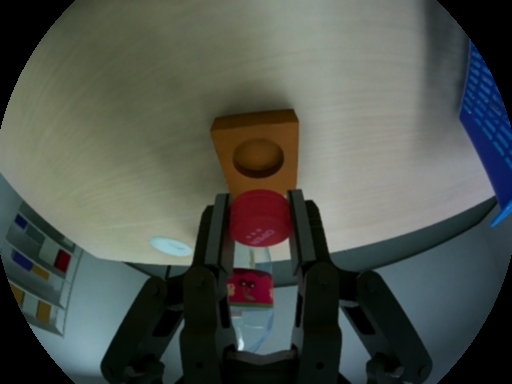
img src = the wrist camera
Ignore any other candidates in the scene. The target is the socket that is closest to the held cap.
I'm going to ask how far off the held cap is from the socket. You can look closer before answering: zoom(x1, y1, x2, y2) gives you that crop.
zoom(180, 90, 380, 290)
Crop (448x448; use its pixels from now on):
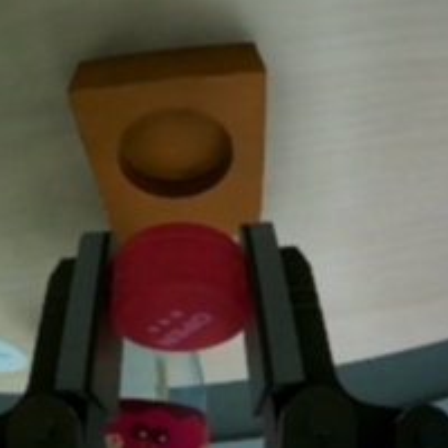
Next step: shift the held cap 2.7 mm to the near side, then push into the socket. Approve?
Not yet. That move goes the wrong way. Shift the held cap 2.7 mm to the far side. Then guide it straight in.
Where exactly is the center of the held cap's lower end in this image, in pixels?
(179, 265)
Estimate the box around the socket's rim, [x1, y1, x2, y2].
[116, 107, 233, 198]
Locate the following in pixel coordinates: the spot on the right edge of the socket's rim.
(233, 155)
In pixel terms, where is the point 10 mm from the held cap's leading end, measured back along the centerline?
(179, 304)
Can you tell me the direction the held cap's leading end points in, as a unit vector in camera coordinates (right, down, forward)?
[0.00, -0.74, 0.67]
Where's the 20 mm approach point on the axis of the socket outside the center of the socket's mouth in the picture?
(176, 205)
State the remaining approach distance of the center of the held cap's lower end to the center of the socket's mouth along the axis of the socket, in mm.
41.5 mm
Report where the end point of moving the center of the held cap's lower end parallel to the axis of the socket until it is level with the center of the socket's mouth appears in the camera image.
(176, 149)
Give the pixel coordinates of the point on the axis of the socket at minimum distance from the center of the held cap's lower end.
(177, 272)
